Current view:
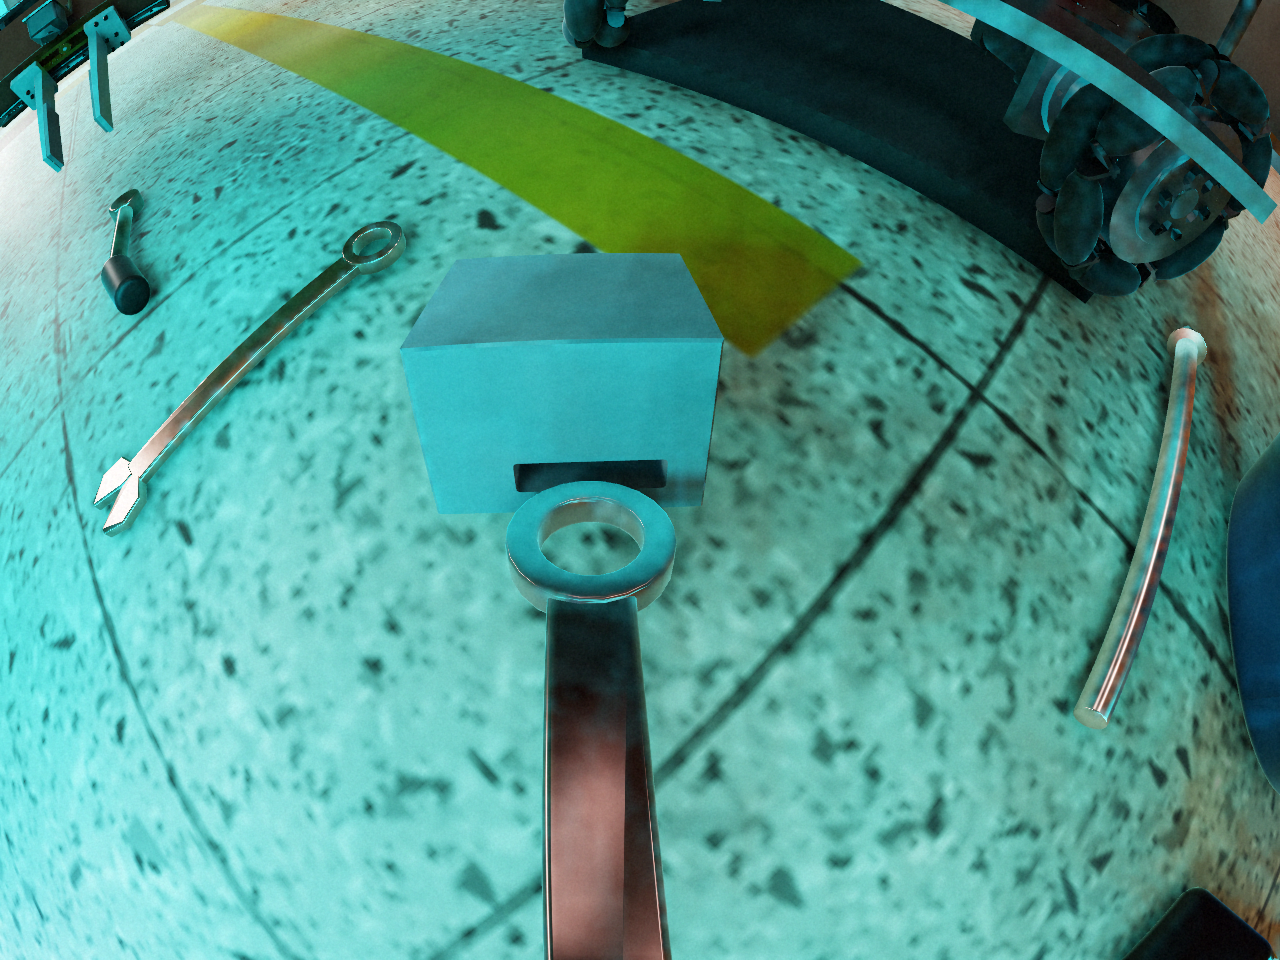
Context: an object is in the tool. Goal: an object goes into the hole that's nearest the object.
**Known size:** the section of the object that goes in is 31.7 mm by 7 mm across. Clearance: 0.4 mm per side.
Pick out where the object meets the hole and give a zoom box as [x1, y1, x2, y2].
[270, 220, 1010, 960]
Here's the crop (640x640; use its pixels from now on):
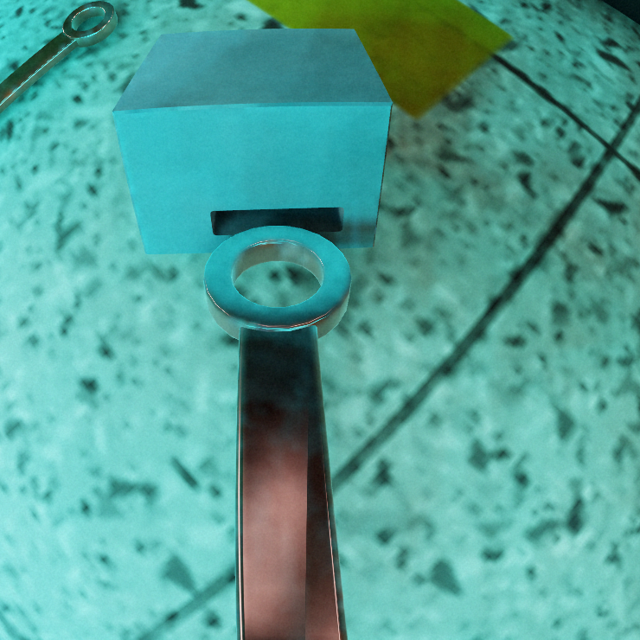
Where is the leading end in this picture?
(276, 235)
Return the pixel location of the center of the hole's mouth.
(277, 221)
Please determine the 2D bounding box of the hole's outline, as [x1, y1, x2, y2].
[209, 206, 344, 235]
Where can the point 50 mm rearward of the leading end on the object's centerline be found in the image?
(281, 422)
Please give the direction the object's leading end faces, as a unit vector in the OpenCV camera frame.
[-0.08, -0.63, 0.77]
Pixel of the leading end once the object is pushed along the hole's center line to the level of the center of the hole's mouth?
(276, 227)
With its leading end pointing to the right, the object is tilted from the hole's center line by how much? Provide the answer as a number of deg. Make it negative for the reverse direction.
1
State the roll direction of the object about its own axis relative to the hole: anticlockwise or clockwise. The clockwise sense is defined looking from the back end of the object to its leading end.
Clockwise
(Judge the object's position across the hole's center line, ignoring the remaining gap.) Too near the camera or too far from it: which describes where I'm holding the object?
Too far from it.
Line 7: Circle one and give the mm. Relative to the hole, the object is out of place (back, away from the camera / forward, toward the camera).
Back, away from the camera, 2.0 mm
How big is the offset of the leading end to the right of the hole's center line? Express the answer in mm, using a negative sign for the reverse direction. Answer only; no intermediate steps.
-0.3
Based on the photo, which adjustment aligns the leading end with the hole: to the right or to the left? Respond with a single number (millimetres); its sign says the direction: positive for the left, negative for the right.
-0.3
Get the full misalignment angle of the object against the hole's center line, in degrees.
1 degree
